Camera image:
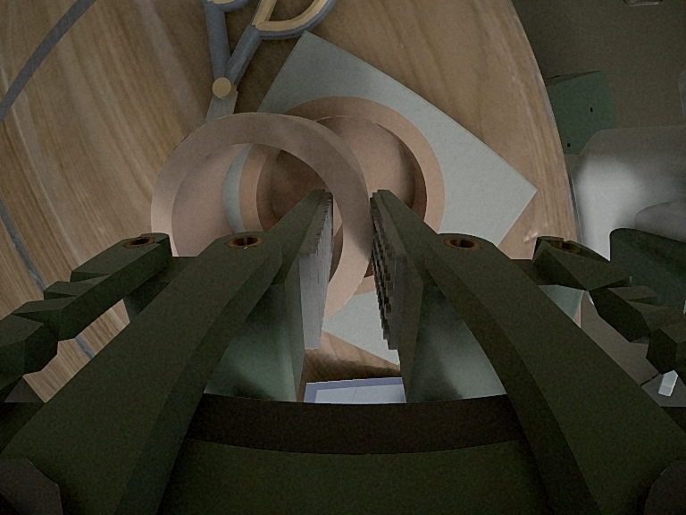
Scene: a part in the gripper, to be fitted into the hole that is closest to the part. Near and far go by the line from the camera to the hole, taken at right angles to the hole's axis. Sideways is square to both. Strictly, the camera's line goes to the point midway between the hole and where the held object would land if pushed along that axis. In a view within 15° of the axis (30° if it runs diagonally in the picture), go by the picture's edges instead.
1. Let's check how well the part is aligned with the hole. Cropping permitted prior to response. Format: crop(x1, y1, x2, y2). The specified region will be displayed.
crop(50, 0, 470, 420)
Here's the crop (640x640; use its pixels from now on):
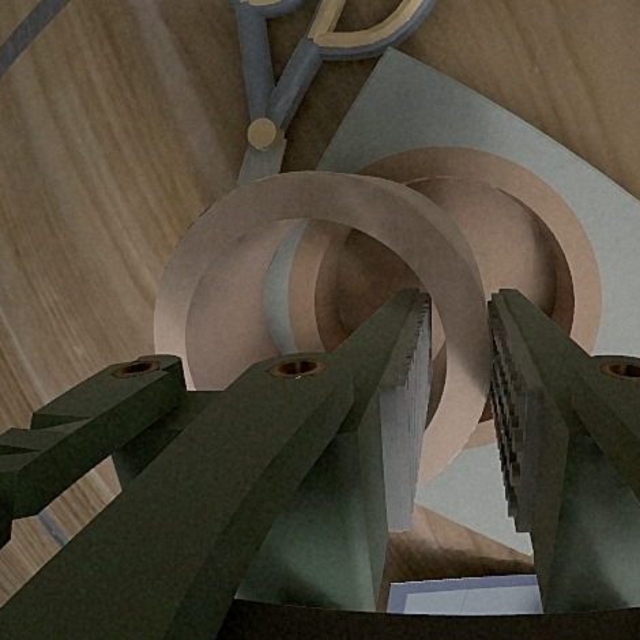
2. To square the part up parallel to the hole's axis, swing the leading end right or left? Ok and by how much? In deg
left, 0.7 deg
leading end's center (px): [354, 305]
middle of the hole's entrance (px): [443, 309]
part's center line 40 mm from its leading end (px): [318, 345]
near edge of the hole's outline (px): [504, 190]
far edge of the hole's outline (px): [391, 416]
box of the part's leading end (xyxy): [237, 176, 483, 420]
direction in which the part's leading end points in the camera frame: [0.03, -0.40, 0.92]
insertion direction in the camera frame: [0.02, -0.41, 0.91]
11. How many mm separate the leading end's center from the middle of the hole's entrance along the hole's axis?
Can't tell exactly when looking along the axis: about 0 to 11 mm. A look from the side would help.
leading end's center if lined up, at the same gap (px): [443, 311]
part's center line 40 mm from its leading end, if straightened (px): [320, 346]
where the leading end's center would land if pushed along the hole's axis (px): [355, 303]
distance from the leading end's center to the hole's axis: 27 mm
